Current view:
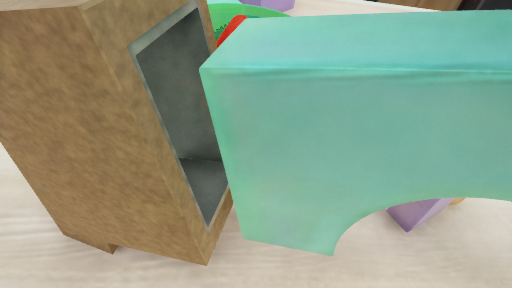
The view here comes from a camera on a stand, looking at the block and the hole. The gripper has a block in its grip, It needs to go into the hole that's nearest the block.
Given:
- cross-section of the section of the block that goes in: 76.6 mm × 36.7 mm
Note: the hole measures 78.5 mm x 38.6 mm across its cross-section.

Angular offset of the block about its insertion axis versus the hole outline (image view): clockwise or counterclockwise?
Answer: clockwise

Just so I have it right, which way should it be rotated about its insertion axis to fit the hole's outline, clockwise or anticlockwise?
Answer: Anticlockwise

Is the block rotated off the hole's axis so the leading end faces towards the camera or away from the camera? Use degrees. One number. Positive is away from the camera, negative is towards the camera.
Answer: -1

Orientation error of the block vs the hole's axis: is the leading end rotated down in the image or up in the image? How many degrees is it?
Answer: 0°

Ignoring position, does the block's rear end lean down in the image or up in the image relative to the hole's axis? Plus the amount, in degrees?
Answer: 0°

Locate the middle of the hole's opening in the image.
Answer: (203, 128)

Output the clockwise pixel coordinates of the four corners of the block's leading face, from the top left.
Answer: (243, 17), (265, 175), (241, 239), (196, 66)

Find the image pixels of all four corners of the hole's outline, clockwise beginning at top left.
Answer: (135, 55), (197, 5), (237, 164), (207, 227)

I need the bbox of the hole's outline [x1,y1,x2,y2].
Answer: [135, 5, 237, 227]

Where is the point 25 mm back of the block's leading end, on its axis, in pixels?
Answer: (309, 145)

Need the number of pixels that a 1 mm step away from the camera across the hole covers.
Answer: 1.2

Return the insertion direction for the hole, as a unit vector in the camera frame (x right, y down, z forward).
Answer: [-0.95, -0.09, 0.30]

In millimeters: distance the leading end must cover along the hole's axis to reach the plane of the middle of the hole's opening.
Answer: 16.4 mm

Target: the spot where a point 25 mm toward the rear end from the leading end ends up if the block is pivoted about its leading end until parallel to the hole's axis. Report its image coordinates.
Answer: (309, 144)

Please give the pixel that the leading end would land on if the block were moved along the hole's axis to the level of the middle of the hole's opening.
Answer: (202, 135)
